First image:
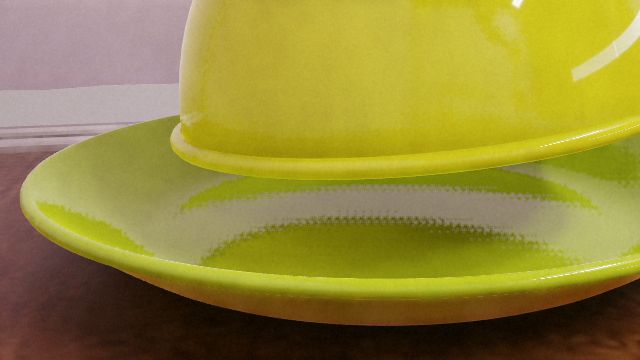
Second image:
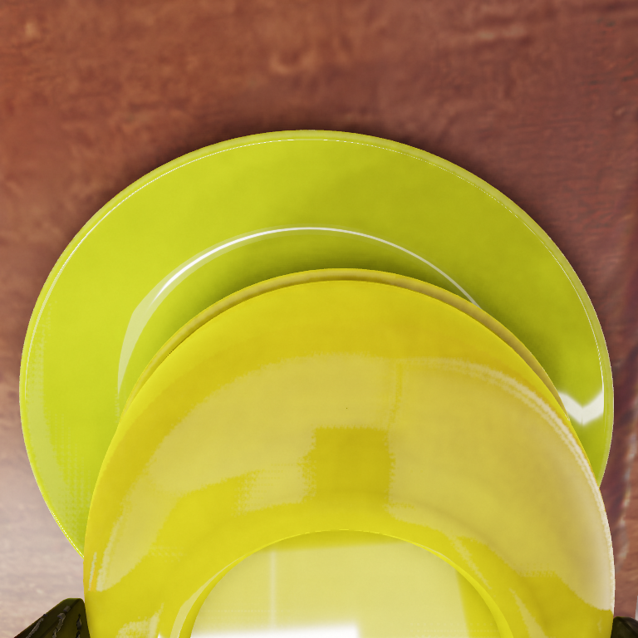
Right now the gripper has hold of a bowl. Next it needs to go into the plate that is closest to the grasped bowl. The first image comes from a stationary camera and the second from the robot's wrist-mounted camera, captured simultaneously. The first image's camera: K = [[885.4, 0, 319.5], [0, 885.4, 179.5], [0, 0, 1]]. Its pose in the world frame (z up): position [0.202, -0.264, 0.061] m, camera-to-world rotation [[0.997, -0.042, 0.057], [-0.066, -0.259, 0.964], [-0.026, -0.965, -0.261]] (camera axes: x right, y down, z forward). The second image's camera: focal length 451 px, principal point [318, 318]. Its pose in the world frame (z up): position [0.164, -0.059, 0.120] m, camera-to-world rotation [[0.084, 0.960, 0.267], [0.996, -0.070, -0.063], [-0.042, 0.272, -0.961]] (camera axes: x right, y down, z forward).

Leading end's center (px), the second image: [341, 498]
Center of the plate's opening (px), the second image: [308, 446]
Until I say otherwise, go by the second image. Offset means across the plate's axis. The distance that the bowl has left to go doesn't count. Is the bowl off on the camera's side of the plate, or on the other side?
the other side
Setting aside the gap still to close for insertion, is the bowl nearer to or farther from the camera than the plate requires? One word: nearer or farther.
farther
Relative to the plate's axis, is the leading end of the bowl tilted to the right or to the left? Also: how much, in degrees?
0.1 degrees left
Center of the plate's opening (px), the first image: [382, 154]
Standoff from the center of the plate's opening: 8 mm
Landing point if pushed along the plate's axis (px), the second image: [340, 479]
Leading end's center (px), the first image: [422, 112]
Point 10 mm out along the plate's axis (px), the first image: [382, 110]
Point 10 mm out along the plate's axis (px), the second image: [306, 469]
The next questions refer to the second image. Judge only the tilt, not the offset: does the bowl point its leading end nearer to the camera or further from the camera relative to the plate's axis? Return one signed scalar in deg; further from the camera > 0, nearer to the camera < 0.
5.2
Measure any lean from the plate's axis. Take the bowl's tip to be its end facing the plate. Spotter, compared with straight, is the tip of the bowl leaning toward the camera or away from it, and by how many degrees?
Away from the camera, 5.2°
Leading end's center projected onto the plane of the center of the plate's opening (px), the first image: [422, 144]
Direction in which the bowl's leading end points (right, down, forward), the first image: [0.12, 0.96, 0.25]
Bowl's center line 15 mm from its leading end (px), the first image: [416, 47]
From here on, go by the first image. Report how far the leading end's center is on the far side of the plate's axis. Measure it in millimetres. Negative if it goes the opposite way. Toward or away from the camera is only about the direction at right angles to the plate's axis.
9
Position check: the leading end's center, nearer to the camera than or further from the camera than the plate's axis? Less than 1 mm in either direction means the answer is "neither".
Further
